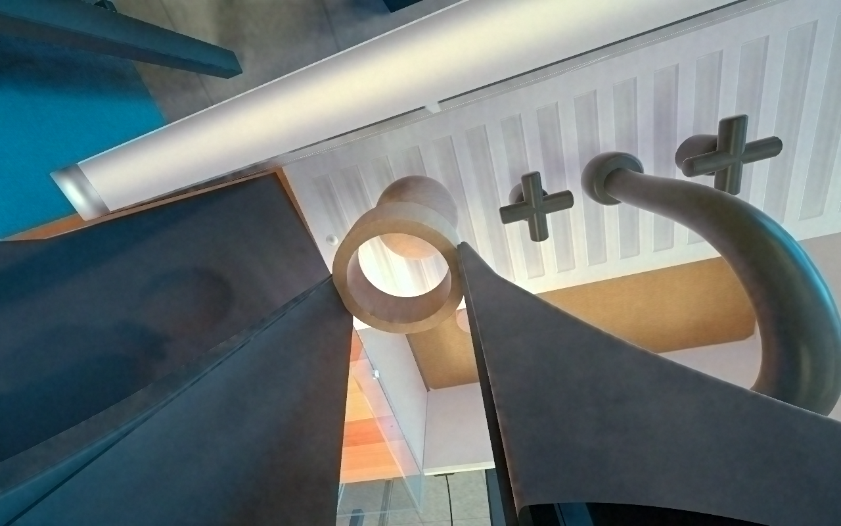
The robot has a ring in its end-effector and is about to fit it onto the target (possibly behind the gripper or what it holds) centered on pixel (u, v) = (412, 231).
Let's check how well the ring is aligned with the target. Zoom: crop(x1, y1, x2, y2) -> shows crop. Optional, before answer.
crop(310, 170, 500, 360)
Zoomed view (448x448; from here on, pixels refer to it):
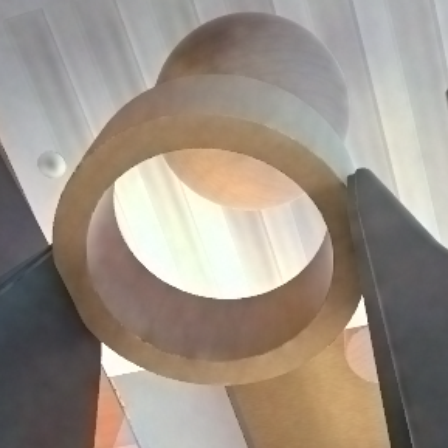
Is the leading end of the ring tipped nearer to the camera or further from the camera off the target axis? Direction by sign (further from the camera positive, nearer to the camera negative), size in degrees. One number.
-3
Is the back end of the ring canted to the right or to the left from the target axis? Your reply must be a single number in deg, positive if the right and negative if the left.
2
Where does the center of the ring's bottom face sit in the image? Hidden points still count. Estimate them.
[221, 208]
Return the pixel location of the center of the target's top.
[241, 143]
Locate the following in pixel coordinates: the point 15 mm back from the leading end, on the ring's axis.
[209, 261]
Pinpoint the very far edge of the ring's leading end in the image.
[187, 316]
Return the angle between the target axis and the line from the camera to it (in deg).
19°
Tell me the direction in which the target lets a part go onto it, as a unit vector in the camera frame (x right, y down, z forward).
[0.08, -0.41, 0.91]
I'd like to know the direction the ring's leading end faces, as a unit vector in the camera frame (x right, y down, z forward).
[0.05, -0.47, 0.88]
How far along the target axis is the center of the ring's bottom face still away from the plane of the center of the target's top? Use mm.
28.5 mm
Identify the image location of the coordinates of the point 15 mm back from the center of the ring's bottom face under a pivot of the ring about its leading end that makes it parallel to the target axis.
[206, 255]
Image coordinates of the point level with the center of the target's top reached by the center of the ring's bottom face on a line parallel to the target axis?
[240, 146]
